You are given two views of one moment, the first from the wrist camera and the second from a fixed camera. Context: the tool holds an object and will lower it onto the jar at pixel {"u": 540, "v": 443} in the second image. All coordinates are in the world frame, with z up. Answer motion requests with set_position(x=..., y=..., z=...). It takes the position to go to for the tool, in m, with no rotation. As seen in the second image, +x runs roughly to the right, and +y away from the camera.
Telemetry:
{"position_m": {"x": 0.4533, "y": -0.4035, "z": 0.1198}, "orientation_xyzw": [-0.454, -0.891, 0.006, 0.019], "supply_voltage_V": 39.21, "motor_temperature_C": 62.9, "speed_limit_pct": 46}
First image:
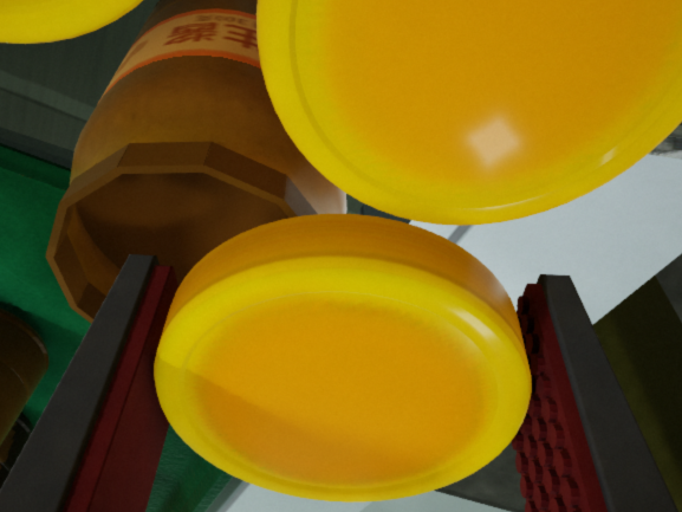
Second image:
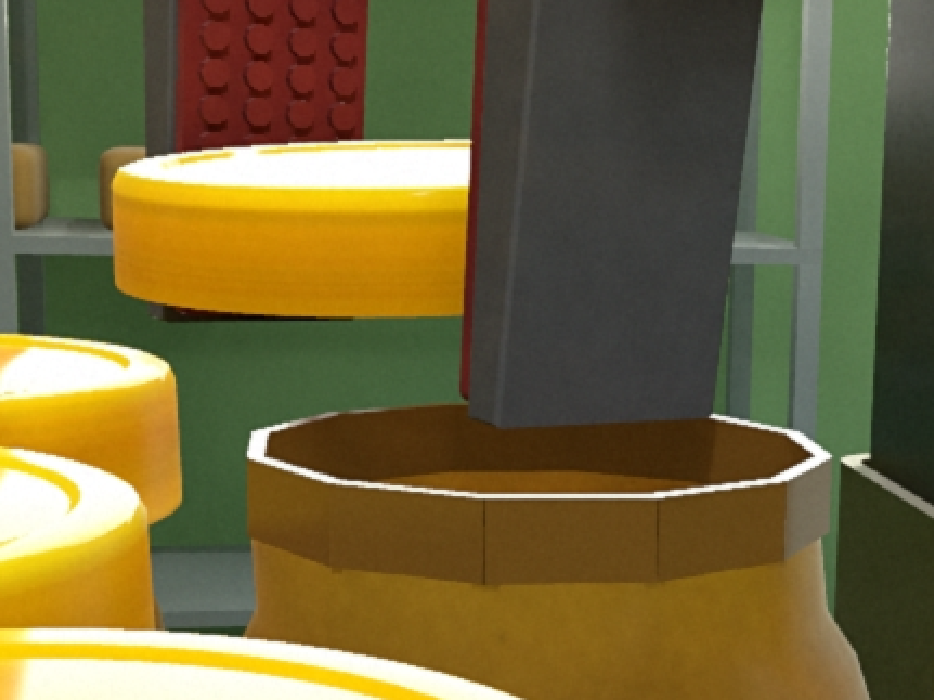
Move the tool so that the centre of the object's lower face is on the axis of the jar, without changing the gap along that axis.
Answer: set_position(x=0.4666, y=-0.4279, z=0.1198)
